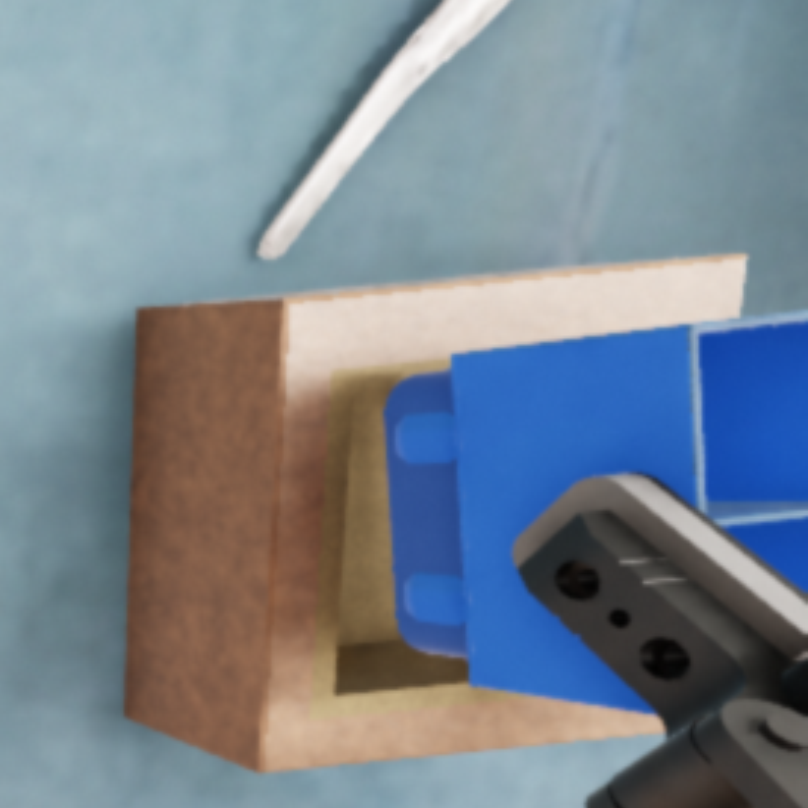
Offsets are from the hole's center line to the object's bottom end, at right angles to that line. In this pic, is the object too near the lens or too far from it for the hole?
Too near
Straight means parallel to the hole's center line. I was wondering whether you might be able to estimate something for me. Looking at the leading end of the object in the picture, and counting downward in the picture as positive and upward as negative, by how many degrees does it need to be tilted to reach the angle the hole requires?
-7°
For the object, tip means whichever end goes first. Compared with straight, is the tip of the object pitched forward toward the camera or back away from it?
The tip is pitched back away from the camera.
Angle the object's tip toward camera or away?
toward
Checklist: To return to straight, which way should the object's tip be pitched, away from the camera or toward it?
The tip should be pitched 3° toward the camera.
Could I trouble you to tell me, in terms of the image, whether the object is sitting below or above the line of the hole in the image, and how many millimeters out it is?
Above, 6.9 mm
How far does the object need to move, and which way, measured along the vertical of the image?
6.9 mm toward the bottom
